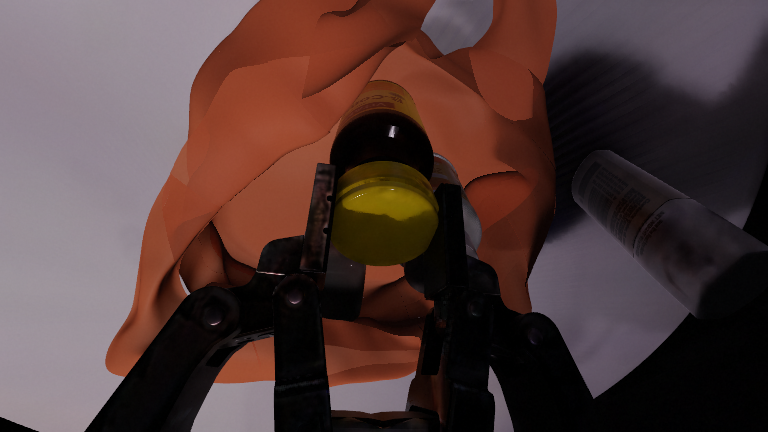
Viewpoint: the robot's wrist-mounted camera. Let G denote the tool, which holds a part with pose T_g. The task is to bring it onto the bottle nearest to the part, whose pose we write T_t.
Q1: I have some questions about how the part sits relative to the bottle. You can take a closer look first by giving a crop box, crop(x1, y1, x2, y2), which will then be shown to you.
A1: crop(300, 120, 450, 270)
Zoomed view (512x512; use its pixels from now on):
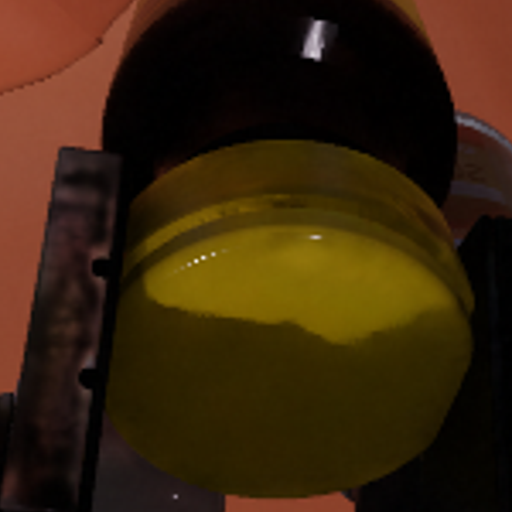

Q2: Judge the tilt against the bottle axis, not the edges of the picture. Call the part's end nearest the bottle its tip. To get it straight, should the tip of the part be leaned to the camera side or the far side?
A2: Lean it 9° to the far side.

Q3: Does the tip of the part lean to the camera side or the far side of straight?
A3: It leans to the camera side, by 9°.

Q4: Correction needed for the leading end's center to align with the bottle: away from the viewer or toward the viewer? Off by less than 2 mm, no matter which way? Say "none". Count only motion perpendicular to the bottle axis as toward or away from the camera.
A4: none

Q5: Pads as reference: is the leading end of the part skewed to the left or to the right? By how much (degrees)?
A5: 0 degrees

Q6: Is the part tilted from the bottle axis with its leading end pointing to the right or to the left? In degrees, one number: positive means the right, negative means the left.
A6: -1
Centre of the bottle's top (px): (282, 247)
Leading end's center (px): (280, 292)
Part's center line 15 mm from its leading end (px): (286, 389)
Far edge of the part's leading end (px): (283, 415)
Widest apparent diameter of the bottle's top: 265 px
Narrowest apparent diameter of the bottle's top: 232 px
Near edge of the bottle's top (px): (279, 121)
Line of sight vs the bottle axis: 29 degrees
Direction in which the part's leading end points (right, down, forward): [-0.05, -0.67, 0.74]
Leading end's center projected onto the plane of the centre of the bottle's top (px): (279, 249)
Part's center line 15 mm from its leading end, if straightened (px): (282, 371)
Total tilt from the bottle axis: 9 degrees
